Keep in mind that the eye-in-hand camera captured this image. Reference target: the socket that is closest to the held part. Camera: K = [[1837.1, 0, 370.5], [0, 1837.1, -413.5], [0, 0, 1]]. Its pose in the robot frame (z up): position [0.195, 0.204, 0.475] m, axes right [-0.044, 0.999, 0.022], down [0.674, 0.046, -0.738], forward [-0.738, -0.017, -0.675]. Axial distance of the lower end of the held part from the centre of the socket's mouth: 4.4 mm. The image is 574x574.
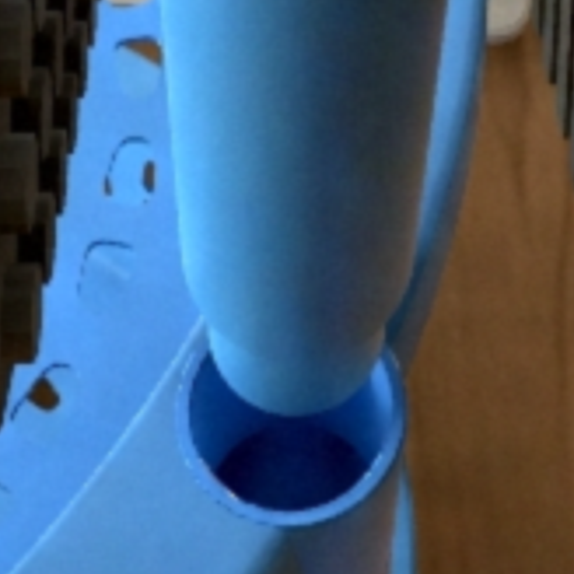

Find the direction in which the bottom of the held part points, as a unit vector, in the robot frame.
[-0.06, -0.02, -1.00]
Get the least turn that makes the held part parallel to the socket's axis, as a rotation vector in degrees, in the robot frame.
[1, -3, 0]
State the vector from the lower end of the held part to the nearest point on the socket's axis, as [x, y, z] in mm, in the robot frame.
[5.7, -0.2, 0.0]
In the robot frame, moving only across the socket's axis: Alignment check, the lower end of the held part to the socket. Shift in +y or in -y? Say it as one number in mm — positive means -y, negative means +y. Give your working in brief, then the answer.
Move right ≈ -0.7 mm, along [-0.09, 1.00, 0.00]
Move away from the camera ≈ -5.7 mm, along [-1.00, -0.09, 0.00]
y: -0.7 × 1.0 + -5.7 × -0.09 = -0.2 mm
Final answer: 0.2
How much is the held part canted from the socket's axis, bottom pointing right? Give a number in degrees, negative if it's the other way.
-1
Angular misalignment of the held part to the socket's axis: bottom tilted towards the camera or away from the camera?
Away
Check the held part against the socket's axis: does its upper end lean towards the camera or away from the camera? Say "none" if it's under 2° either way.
Towards
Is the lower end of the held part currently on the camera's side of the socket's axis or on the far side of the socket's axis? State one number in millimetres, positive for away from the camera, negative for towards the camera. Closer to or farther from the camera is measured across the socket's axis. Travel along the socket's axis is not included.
5.7
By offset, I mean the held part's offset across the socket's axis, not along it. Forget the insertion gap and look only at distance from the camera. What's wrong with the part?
Too far from the camera.
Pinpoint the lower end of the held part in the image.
[296, 328]
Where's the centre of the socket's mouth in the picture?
[290, 406]
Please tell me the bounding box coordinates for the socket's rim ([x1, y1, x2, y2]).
[190, 310, 389, 510]
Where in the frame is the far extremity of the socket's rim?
[289, 309]
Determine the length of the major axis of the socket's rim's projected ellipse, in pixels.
202 px
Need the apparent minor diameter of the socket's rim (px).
196 px
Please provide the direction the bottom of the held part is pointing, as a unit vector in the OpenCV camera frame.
[-0.04, 0.70, 0.72]
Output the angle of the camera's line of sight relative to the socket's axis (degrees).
24°
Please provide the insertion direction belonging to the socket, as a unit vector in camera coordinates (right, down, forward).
[-0.02, 0.74, 0.67]
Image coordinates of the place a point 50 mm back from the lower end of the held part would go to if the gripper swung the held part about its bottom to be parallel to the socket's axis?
[293, 38]
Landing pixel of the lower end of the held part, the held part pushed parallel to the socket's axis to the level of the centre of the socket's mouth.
[296, 348]
